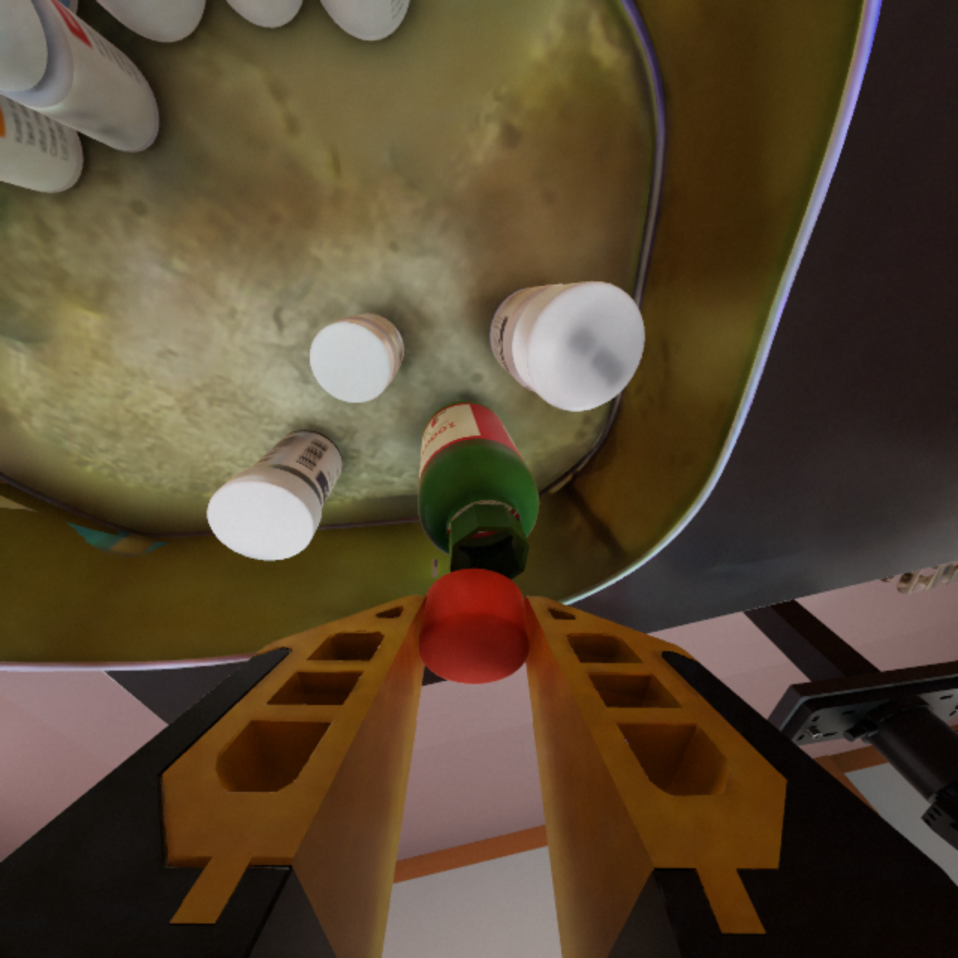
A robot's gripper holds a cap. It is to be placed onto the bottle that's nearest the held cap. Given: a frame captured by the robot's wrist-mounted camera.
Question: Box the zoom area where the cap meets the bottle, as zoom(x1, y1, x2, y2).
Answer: zoom(380, 480, 610, 710)
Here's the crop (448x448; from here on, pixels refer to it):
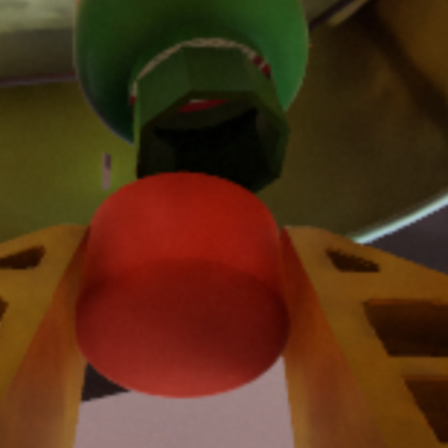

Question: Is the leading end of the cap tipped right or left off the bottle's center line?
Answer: Right

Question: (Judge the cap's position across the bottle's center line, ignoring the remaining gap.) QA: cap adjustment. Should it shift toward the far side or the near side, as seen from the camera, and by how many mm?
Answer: Near side, 12.8 mm

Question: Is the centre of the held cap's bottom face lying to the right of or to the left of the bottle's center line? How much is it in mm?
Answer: Left, 6.1 mm
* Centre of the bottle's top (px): (212, 153)
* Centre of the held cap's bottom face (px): (183, 242)
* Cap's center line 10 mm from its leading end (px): (182, 304)
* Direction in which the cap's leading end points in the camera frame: [0.00, -0.48, 0.88]
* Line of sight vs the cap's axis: 48.8°
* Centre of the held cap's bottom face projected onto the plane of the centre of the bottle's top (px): (181, 227)
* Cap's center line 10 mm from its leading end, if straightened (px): (191, 302)
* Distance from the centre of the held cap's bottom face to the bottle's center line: 14.2 mm
